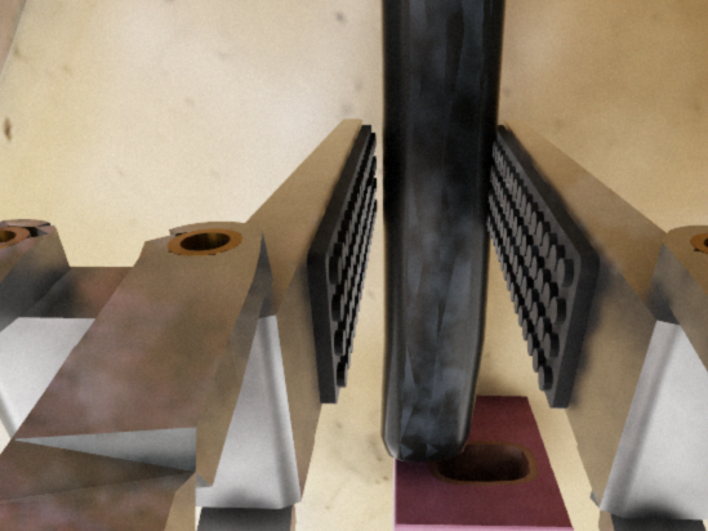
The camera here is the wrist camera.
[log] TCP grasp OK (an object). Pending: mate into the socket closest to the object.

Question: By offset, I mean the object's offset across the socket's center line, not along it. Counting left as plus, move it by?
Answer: -17.4 mm

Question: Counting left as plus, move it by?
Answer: -17.4 mm

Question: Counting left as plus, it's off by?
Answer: 17.4 mm
